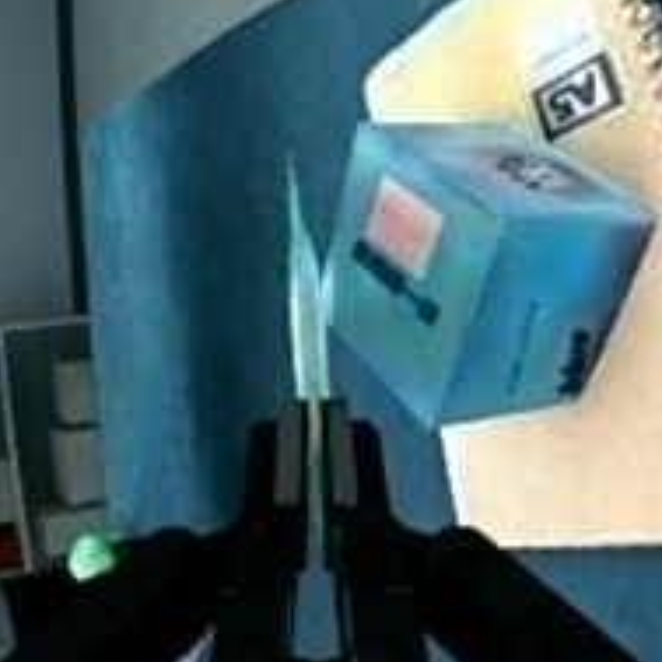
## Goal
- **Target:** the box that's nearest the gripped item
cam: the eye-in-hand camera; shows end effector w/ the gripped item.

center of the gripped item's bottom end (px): [323, 332]
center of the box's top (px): [393, 270]
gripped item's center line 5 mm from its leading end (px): [306, 333]
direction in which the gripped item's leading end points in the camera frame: [1.00, -0.08, -0.03]
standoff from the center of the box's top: 29.7 mm
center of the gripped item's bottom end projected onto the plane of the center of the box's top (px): [407, 323]
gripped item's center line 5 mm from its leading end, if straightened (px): [308, 333]

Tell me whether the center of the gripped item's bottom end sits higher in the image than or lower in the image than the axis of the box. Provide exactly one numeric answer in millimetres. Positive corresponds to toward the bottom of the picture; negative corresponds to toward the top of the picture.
16.4

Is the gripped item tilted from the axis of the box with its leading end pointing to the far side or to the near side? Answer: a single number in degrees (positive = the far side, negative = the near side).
-28.1

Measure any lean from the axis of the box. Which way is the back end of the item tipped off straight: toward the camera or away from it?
The back end is tipped away from the camera.

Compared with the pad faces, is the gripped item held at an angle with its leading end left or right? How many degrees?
85.5° right
